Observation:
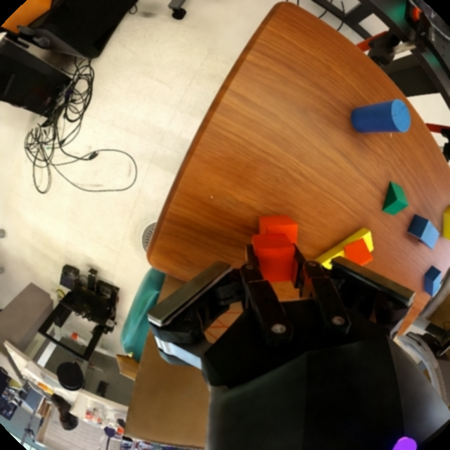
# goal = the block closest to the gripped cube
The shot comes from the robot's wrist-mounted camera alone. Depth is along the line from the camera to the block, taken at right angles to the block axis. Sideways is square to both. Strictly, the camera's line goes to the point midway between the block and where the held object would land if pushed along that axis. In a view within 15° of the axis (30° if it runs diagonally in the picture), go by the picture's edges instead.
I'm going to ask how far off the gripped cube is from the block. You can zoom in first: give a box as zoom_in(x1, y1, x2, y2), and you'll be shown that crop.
zoom_in(220, 190, 340, 310)
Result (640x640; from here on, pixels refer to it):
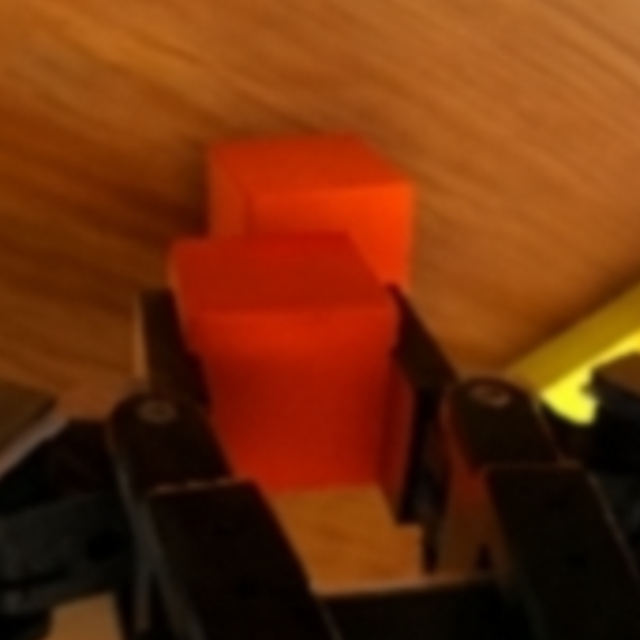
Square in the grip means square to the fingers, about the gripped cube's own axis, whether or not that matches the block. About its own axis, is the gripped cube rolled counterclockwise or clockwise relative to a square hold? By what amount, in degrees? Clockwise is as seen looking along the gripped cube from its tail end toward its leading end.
counterclockwise, 2 degrees
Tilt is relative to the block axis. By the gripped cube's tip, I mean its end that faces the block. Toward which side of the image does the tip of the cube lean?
Right
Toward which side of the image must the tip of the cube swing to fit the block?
Left
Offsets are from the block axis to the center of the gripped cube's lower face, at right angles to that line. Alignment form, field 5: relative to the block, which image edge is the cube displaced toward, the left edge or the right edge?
Left edge
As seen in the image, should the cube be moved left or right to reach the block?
Right
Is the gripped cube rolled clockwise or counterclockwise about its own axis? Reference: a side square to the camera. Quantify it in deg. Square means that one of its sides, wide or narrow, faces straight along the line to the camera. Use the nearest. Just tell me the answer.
clockwise, 19 degrees
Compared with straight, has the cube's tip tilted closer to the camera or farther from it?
Farther from the camera.
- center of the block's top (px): (331, 274)
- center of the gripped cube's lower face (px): (258, 316)
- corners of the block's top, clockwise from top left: (248, 197), (415, 181), (404, 343), (246, 363)
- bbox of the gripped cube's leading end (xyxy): [167, 229, 350, 399]
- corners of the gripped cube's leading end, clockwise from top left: (167, 238), (350, 229), (341, 389), (170, 399)
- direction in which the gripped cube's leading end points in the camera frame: [0.04, -0.30, 0.95]
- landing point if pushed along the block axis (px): (254, 308)
